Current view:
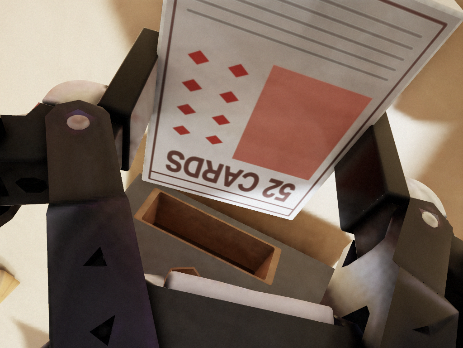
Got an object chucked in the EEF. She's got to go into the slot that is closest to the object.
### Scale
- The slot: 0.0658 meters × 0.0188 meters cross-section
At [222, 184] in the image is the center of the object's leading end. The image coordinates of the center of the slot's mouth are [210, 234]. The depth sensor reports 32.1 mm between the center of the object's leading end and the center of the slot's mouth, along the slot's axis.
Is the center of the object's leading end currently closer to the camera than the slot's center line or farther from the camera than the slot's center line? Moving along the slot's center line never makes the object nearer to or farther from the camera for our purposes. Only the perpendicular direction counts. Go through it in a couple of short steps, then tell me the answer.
Leading end at [222, 184], slot at [210, 234]
Gap along the axis ≈ 32.1 mm
Pushed straight in, it lands at [206, 222]
Its miss has a component of 9.4 px farther from the camera
Scale that way ≈ 1.73 px/mm
Offset = 9.4 / 1.73 = 5.4 mm
Answer: farther

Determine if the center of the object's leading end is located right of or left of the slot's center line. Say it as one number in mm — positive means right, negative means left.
-4.2

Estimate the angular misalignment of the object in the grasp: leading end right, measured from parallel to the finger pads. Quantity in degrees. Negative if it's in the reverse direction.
0

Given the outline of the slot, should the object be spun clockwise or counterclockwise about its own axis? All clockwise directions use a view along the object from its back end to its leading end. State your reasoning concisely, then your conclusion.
Across its leading end, its midline runs from [147, 164] to [292, 203]
Matched to the slot, that would run from [155, 151] to [290, 218]
So it's rolled about 14° counterclockwise
Answer: clockwise

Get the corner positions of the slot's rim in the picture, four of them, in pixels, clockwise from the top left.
[160, 191], [275, 248], [265, 280], [140, 218]

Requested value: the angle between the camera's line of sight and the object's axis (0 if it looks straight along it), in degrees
39°

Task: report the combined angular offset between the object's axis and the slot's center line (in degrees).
1°
